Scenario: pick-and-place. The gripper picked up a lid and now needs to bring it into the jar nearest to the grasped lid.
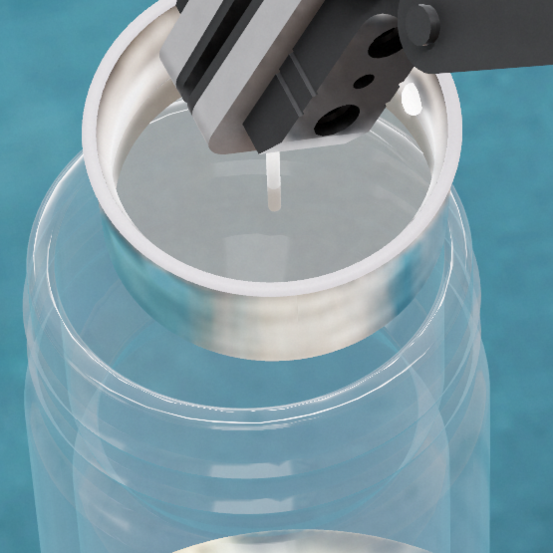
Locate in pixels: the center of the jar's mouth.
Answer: (248, 250)

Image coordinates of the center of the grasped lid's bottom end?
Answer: (274, 208)

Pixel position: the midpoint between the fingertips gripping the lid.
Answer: (264, 68)

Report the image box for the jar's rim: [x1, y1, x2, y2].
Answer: [52, 102, 446, 404]

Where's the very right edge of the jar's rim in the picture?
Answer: (447, 239)

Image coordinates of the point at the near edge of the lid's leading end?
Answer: (282, 361)

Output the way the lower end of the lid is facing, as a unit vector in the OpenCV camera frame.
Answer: [0.04, 0.46, 0.89]

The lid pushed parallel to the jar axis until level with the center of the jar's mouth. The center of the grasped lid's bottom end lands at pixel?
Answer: (276, 237)

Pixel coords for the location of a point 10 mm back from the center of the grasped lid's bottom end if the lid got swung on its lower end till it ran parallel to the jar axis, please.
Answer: (272, 160)

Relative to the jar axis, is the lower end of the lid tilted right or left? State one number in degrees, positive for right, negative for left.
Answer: 0

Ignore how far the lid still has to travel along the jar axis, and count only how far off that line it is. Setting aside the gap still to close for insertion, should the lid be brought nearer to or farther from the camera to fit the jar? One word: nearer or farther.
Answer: nearer

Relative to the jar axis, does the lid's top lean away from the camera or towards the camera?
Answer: towards

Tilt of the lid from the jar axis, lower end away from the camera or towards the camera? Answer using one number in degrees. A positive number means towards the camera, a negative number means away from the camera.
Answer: -11

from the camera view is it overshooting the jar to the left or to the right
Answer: to the right
